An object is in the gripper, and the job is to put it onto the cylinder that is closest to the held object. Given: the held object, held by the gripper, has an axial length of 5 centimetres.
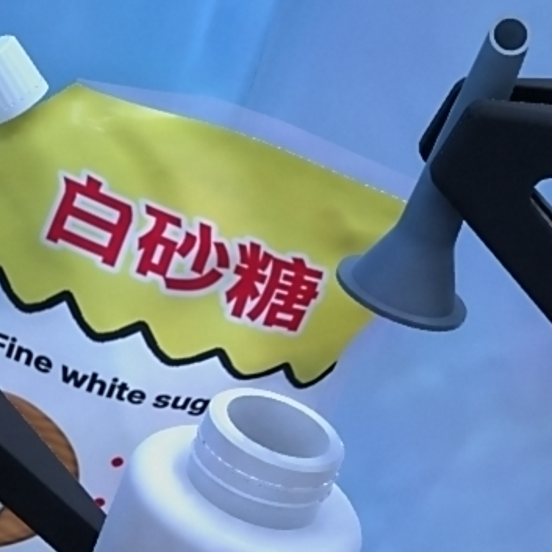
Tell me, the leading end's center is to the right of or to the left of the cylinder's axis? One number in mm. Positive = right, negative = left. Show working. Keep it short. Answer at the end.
Leading end at [400, 295], cylinder at [278, 425]
Gap along the axis ≈ 32.0 mm
Pushed straight on, it lands at [328, 452]
Its miss has a component of 56.6 px right
Scale that way ≈ 5.83 px/mm
Offset = 56.6 / 5.83 = 9.7 mm
Final answer: +9.7

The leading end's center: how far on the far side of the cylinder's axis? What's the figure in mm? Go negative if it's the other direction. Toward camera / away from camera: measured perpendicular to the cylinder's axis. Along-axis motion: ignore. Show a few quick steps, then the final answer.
Leading end at [400, 295], cylinder at [278, 425]
Gap along the axis ≈ 32.0 mm
Pushed straight on, it lands at [328, 452]
Its miss has a component of 4.0 px to the near side
Scale that way ≈ 2.65 px/mm
Offset = 4.0 / 2.65 = 1.5 mm
Final answer: -1.5
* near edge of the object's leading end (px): [389, 320]
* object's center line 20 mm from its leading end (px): [445, 188]
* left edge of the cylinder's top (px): [212, 396]
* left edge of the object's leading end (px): [336, 268]
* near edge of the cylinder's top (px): [264, 456]
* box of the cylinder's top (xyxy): [211, 385, 346, 468]
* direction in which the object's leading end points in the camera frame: [-0.31, 0.84, 0.45]
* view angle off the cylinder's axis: 63 deg
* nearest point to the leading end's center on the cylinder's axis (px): [347, 268]
